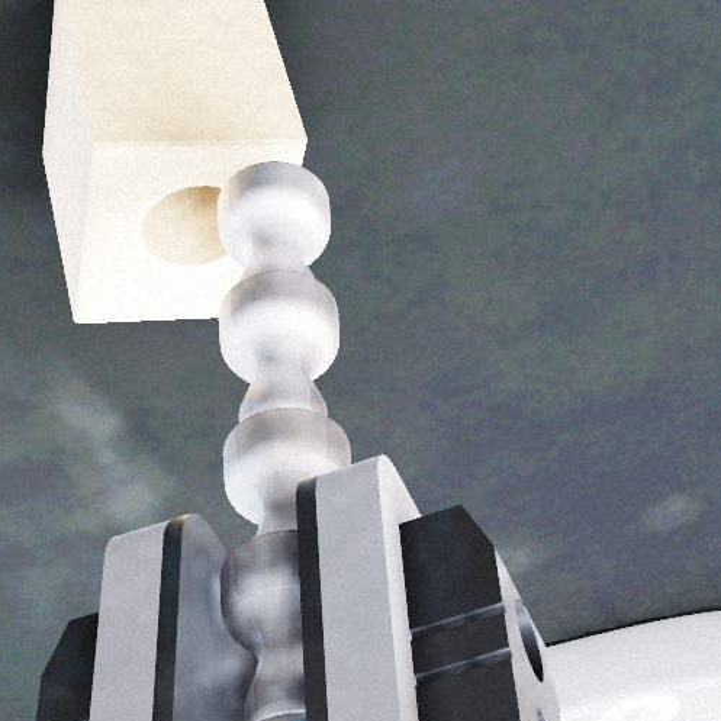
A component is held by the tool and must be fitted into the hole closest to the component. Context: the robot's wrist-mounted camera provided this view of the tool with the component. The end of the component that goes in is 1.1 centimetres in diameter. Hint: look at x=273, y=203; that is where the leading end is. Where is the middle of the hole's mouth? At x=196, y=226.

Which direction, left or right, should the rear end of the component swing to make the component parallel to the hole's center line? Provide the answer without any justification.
right

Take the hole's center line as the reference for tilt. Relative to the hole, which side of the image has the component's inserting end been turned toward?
Right

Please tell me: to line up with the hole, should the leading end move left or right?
left

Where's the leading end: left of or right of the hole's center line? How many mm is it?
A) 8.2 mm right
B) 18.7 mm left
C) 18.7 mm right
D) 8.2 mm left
A

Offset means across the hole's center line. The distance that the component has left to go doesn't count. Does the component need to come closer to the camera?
No.

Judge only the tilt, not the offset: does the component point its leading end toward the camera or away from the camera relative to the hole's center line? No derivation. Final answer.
away

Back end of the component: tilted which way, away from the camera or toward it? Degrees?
Toward the camera, 8°

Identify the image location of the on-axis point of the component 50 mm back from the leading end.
x=292, y=605

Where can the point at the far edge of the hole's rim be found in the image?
x=206, y=263

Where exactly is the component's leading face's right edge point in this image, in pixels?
x=328, y=194

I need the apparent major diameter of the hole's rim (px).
110 px

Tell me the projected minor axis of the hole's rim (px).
77 px

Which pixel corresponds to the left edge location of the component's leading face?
x=218, y=212

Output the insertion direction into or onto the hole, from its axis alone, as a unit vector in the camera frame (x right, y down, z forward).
[-0.23, -0.78, 0.58]

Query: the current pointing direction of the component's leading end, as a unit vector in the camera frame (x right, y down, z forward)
[-0.06, -0.73, 0.68]

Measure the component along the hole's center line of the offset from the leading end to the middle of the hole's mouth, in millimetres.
9.9 mm

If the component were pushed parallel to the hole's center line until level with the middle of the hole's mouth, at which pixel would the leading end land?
x=253, y=134
